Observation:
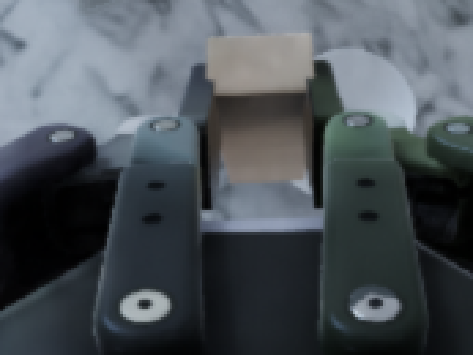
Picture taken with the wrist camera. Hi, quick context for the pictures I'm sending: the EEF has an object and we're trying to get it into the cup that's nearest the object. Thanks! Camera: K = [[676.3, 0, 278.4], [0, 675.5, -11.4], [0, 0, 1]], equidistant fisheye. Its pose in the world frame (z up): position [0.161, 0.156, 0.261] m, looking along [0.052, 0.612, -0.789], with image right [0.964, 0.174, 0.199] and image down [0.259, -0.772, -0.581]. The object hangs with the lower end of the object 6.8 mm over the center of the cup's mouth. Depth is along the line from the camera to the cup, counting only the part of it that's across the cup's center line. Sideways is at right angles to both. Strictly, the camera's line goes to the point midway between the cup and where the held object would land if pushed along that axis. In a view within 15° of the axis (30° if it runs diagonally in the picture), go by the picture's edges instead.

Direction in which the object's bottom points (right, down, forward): [0.00, 0.52, 0.85]

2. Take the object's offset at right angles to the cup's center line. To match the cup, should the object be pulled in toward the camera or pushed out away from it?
Pushed out

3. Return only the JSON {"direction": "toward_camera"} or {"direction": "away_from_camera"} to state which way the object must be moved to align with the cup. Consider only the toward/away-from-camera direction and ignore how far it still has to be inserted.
{"direction": "away_from_camera"}
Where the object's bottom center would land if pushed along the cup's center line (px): [262, 167]
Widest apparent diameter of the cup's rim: 120 px
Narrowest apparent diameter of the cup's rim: 102 px

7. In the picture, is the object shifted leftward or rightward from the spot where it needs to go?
It's shifted leftward.

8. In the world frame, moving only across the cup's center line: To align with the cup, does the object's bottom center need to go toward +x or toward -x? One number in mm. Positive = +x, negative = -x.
+29.6
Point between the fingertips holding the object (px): [262, 99]
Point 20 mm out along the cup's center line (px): [374, 76]

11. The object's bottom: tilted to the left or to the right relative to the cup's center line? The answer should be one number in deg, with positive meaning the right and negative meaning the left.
+8

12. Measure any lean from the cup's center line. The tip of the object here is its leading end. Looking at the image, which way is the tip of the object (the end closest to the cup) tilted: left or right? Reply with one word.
right
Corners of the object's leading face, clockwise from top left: [228, 140], [302, 137], [305, 180], [229, 184]
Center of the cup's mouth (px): [357, 102]
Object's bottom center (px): [266, 160]

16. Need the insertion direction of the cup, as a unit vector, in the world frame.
[0.00, 0.00, -1.00]

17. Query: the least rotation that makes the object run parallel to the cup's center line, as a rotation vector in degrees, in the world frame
[-7, 11, 0]

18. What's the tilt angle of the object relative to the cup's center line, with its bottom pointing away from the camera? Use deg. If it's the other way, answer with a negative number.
+10
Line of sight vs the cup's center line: 32 degrees
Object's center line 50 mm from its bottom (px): [262, 105]

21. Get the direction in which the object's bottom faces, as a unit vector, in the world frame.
[0.18, 0.12, -0.98]
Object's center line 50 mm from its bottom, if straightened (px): [300, 92]
